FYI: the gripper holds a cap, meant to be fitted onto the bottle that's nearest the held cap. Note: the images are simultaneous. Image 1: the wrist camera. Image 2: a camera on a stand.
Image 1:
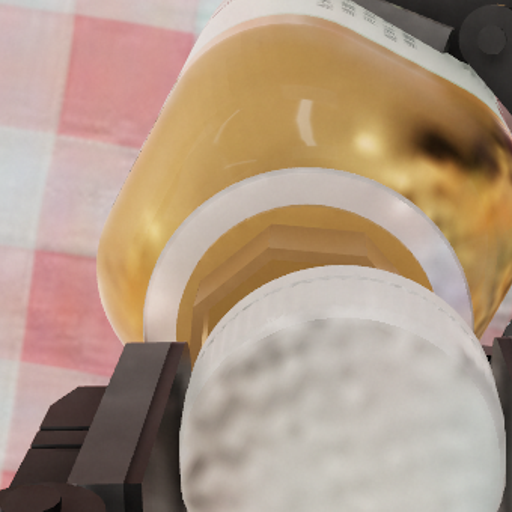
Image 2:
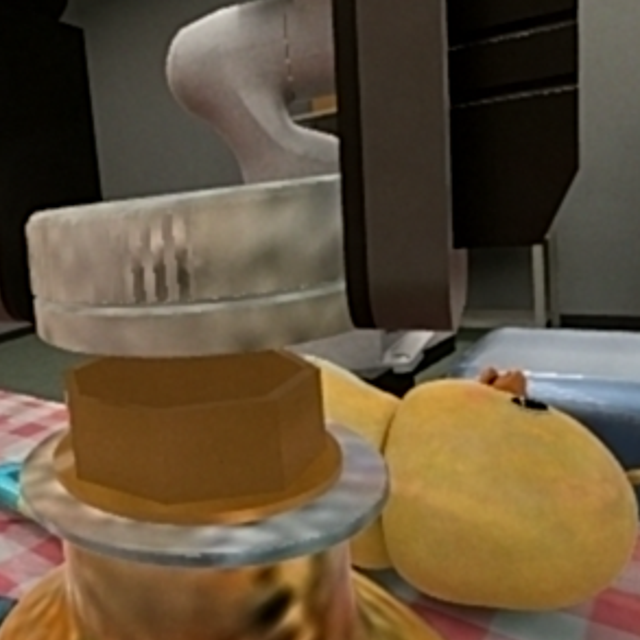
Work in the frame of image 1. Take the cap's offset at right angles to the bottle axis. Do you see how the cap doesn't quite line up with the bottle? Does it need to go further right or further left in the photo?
It needs to go further left.
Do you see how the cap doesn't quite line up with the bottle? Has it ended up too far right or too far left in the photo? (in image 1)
It's ended up too far right.
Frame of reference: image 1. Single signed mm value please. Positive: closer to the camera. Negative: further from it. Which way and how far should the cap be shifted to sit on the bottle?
2.8
